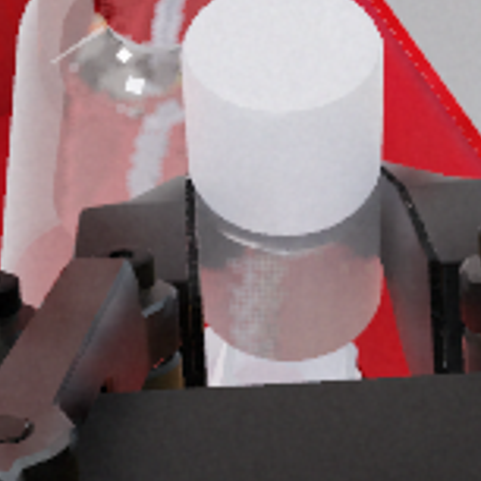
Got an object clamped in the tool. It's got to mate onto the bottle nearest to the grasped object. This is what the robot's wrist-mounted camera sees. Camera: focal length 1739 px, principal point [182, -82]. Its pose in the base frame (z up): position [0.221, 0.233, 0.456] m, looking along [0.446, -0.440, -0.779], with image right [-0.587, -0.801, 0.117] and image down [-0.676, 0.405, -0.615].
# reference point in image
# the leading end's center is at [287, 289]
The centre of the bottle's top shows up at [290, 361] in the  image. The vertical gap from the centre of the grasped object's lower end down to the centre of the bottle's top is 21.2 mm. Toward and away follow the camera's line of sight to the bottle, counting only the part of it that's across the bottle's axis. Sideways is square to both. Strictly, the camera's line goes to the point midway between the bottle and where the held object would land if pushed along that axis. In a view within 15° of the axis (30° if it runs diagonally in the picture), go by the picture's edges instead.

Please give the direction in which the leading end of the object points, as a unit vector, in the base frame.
[-0.29, 0.00, -0.96]
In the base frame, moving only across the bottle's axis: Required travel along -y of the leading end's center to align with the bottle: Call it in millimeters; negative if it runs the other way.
2.7
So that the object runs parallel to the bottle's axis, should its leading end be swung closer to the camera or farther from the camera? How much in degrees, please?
farther, 9 degrees
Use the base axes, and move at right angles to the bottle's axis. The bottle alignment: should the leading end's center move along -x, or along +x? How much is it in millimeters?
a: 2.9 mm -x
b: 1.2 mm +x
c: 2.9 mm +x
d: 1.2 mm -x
a
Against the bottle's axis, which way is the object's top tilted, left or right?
left
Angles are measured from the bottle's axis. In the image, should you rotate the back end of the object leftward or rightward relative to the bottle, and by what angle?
Rightward, 14°
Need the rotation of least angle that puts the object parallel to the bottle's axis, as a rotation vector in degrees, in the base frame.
[0, -17, 0]
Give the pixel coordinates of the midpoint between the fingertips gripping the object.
[280, 189]
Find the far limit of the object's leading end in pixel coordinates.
[317, 222]
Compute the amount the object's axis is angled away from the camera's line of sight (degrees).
40 degrees
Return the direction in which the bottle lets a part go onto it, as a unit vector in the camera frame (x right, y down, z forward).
[-0.12, 0.62, 0.78]
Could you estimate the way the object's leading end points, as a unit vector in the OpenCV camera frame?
[0.05, 0.78, 0.62]
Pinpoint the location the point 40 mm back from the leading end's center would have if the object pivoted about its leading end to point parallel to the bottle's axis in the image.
[344, 133]
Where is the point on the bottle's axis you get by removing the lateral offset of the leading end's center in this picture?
[316, 295]
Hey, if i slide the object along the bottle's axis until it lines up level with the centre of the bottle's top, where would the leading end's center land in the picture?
[263, 355]
